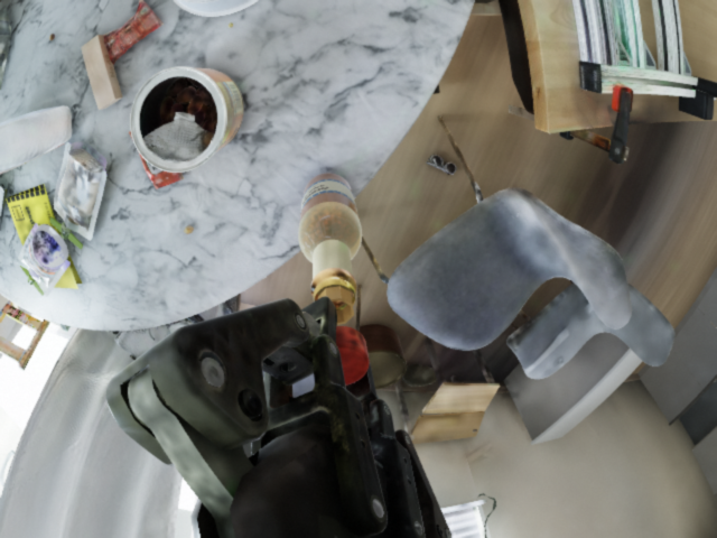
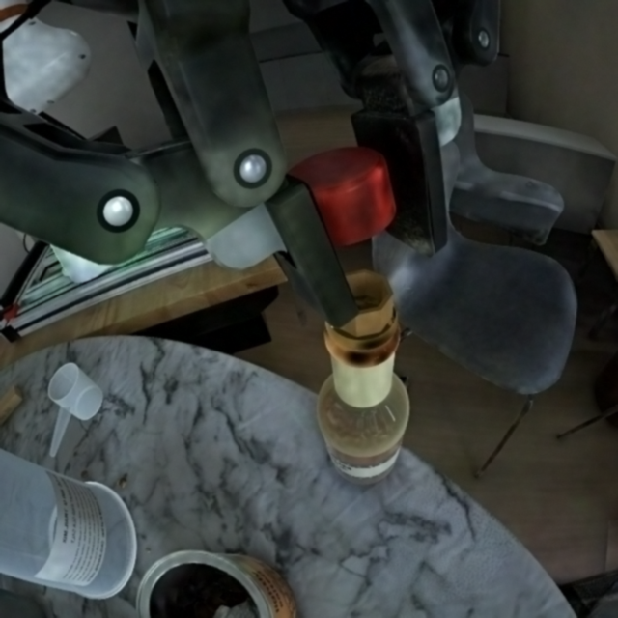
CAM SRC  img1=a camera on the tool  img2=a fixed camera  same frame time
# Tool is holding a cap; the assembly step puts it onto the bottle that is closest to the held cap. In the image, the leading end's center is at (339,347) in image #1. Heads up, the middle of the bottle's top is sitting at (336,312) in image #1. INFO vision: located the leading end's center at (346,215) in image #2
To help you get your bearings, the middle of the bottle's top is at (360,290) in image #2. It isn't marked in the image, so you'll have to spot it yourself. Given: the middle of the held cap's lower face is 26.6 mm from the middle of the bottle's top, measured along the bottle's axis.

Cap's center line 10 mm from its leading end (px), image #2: (335,180)

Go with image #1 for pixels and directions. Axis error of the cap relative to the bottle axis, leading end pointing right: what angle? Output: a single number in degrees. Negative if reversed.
0
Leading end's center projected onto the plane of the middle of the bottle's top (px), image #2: (353,292)
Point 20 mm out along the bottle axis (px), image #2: (356,235)
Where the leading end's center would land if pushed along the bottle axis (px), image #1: (335,309)

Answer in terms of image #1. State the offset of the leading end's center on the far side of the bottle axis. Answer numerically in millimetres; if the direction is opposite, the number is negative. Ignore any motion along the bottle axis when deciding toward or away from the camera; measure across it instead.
-2.2

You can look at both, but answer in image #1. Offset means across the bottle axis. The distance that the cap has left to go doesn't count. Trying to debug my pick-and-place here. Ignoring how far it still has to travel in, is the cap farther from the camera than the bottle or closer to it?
Closer

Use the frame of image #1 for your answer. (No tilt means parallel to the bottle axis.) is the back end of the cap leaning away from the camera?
no

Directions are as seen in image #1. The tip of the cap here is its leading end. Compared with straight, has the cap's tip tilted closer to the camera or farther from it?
Farther from the camera.
